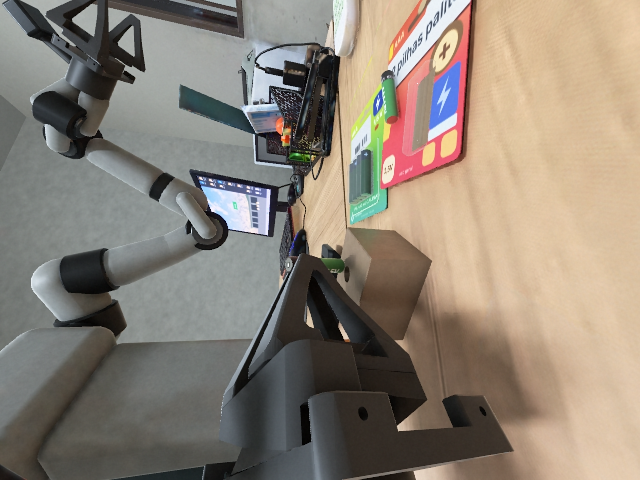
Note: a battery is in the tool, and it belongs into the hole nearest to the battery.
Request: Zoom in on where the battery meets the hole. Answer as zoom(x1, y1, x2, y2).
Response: zoom(280, 220, 380, 320)
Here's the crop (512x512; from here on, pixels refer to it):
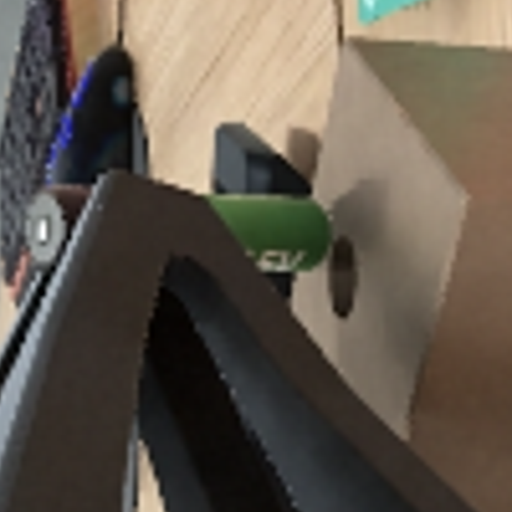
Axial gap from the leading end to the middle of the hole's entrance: 5 mm
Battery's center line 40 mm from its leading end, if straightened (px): x=23, y=225
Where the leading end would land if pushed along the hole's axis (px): x=339, y=236
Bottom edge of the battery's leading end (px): x=307, y=271
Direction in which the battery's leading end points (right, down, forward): [0.78, 0.09, 0.62]
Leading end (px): x=307, y=235

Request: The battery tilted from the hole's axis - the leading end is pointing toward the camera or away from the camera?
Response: Away

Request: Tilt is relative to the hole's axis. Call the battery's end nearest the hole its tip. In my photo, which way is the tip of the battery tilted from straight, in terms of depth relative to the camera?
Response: Away from the camera
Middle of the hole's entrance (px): x=342, y=277
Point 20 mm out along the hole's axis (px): x=203, y=274

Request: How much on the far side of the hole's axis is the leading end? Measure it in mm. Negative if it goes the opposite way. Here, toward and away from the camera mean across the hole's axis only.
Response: 2
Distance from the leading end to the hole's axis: 6 mm
